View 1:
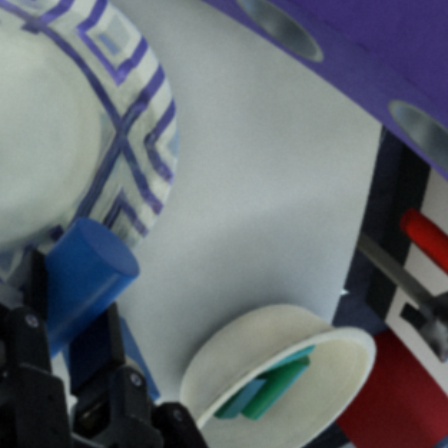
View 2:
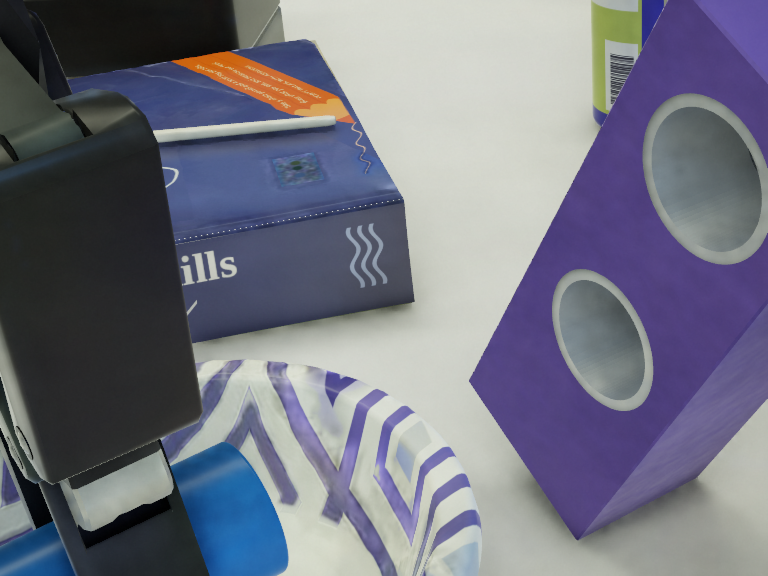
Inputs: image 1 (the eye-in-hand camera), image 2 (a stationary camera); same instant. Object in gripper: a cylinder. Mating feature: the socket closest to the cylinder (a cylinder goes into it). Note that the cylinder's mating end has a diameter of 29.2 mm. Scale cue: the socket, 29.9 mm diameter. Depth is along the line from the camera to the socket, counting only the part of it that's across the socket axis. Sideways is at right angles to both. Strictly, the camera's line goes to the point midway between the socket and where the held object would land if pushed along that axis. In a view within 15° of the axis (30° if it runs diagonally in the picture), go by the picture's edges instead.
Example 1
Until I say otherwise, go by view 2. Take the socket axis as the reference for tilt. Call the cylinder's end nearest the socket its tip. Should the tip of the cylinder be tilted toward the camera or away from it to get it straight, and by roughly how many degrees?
Away from the camera, 4°

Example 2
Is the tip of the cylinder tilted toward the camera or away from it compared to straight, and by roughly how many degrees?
Toward the camera, 4°

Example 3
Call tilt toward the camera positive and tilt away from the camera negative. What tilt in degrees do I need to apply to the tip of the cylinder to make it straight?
-4°

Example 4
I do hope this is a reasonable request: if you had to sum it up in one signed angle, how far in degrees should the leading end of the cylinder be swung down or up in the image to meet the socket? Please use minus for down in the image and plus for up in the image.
-3°

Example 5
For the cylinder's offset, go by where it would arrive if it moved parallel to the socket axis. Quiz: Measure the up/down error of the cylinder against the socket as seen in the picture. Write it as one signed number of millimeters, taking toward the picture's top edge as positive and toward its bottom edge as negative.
-2 mm

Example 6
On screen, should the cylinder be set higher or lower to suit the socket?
higher
